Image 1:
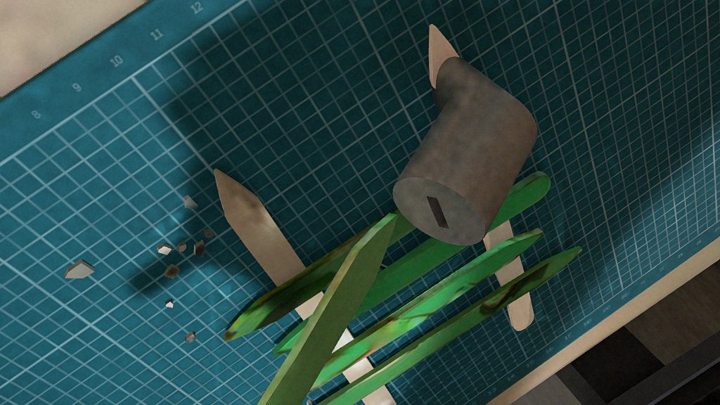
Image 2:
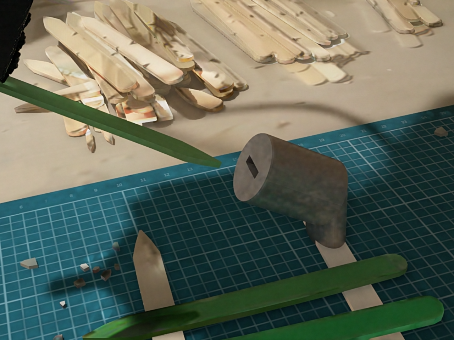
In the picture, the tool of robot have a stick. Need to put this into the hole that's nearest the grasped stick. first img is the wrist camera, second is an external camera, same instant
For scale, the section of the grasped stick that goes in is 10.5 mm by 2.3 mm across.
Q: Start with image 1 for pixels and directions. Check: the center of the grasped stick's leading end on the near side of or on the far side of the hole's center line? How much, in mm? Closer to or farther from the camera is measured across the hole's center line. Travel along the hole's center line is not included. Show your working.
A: Image 1: leading end at (393,214), hole at (437,212)
Image 2: leading end at (220,164), hole at (252,166)
Let g be the gap along the axis, d the offset away from image 1's camera, and s the offset to the right in image 1
s ≈ -8.3 mm
In image 1 it looks 5.4 mm out along the axis: 0.87 g + 0.5 d + 0.02 s = 5.4
In image 2 it looks 2.8 mm across the axis (down is positive): 0.85 d - 0.52 s = 2.8
Solving: g = 7.4 mm, d = -1.8 mm
So: Near side, 1.8 mm
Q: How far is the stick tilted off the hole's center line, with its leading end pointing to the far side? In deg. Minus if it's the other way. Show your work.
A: If it were straight, the stick would be seen about 62° from end-on
It's seen about 60° from end-on
Its tail end leans 62 - 60 = 2° to the near side, so its leading end points to the far side
So: 2
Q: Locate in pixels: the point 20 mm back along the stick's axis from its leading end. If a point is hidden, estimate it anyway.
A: (350,284)
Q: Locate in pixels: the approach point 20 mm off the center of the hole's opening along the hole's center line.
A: (397,281)
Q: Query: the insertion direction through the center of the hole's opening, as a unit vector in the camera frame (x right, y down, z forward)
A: [0.49, -0.74, 0.46]
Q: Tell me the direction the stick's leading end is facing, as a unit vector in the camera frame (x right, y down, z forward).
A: [0.49, -0.73, 0.49]
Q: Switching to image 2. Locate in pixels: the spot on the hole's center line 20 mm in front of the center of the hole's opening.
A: (199,149)
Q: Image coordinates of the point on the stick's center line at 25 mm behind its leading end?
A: (154,140)
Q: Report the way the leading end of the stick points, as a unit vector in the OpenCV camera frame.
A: [0.85, 0.31, 0.42]
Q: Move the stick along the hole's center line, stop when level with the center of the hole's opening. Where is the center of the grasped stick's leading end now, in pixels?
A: (239,171)
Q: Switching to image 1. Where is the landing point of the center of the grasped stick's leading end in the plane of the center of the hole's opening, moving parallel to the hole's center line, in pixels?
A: (408,190)
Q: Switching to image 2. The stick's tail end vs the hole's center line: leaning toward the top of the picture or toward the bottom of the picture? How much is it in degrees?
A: Up, 2°
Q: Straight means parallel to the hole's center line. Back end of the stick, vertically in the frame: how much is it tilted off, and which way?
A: 2°, up
